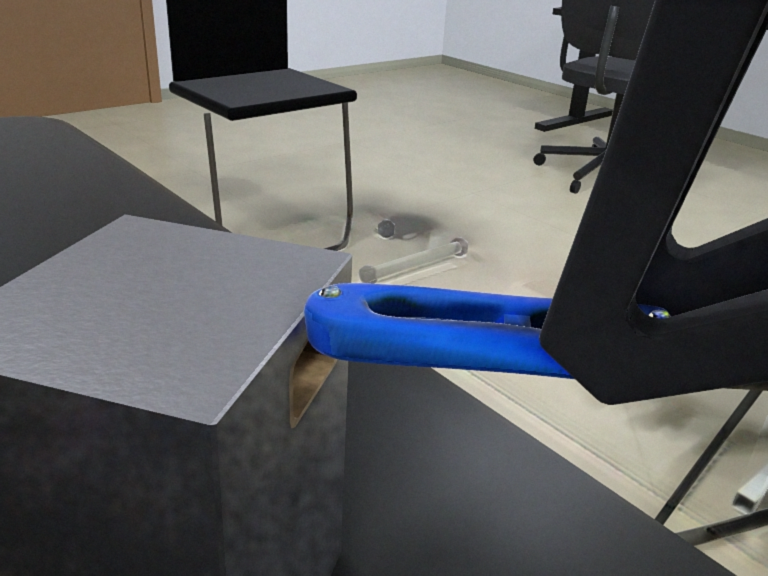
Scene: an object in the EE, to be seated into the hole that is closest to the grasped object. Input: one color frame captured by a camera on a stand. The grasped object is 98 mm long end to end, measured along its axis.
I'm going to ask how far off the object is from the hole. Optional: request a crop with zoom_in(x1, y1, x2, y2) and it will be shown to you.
zoom_in(180, 100, 650, 570)
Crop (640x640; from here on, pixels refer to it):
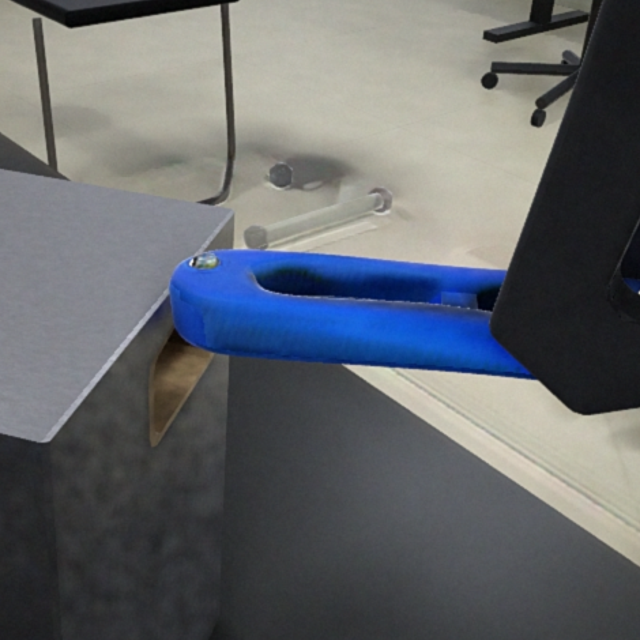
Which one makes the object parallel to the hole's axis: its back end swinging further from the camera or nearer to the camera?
further
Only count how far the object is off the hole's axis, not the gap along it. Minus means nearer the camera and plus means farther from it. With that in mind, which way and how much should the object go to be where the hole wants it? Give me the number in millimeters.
+13.2 mm
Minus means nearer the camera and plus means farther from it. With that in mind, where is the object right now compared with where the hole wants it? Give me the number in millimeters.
-13.2 mm
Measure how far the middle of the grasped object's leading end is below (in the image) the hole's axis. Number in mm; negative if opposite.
-7.7
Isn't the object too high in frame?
Yes
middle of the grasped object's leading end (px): (175, 292)
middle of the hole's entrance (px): (186, 351)
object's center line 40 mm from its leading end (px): (480, 313)
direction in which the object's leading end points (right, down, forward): [-0.96, -0.06, 0.27]
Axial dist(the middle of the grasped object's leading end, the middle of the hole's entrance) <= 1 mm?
yes
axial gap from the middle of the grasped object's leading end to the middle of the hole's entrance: 0.9 mm
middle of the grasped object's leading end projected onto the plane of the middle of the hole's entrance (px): (169, 291)
